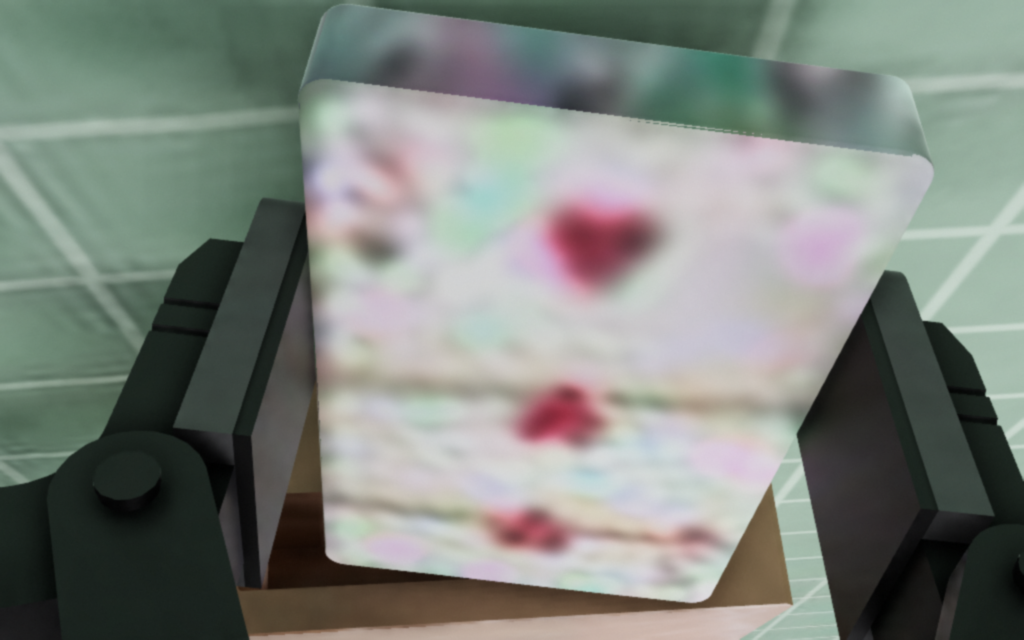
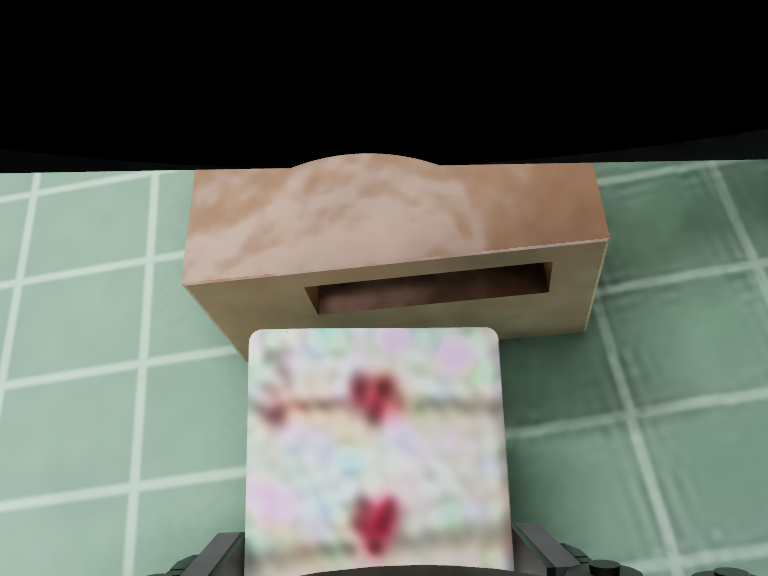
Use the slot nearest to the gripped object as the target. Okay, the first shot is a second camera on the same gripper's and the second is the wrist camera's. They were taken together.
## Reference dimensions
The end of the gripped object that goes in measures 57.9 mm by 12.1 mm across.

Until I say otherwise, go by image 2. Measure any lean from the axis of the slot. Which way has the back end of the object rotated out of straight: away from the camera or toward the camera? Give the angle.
Away from the camera, 15°

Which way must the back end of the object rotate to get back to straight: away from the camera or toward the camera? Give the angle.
Toward the camera, 15°

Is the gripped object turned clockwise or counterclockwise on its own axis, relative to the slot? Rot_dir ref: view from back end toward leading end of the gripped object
clockwise

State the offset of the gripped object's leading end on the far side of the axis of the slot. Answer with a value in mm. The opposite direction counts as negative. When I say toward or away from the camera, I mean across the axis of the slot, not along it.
-5.4

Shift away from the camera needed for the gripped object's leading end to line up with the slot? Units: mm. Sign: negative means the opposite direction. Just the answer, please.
5.4

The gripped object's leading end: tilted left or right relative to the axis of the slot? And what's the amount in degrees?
right, 1°
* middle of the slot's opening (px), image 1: (428, 533)
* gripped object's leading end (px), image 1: (520, 549)
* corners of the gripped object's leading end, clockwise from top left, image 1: (343, 496), (699, 534), (703, 605), (330, 566)
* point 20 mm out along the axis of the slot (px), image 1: (430, 499)
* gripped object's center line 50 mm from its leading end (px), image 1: (568, 345)
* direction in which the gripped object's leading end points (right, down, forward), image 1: [-0.11, 0.65, 0.75]
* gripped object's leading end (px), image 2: (372, 331)
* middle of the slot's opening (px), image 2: (428, 289)
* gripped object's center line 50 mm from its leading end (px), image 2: (377, 552)
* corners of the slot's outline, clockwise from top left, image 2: (303, 287), (552, 261), (548, 292), (318, 315)
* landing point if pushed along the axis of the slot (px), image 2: (371, 282)
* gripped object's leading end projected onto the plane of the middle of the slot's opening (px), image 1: (513, 569)
